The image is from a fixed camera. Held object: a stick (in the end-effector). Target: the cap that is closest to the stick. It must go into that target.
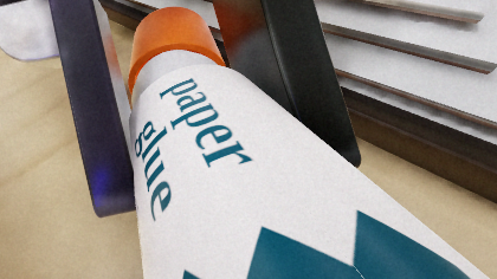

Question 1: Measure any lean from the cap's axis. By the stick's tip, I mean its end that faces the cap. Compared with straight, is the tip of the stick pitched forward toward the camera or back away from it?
The tip is pitched back away from the camera.

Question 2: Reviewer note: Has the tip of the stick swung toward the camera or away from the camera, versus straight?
The tip has swung 14° away from the camera.

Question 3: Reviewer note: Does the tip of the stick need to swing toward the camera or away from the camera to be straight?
The tip needs to swing 14° toward the camera.

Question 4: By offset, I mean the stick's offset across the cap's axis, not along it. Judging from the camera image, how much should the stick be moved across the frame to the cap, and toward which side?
0.6 mm toward the right

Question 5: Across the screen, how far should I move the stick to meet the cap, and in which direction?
0.6 mm to the right

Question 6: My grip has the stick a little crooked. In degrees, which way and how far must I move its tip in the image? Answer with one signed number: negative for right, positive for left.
-10°

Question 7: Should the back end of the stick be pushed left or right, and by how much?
Left, 10°

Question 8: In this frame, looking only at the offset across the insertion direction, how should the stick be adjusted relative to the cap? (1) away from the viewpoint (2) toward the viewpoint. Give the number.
1
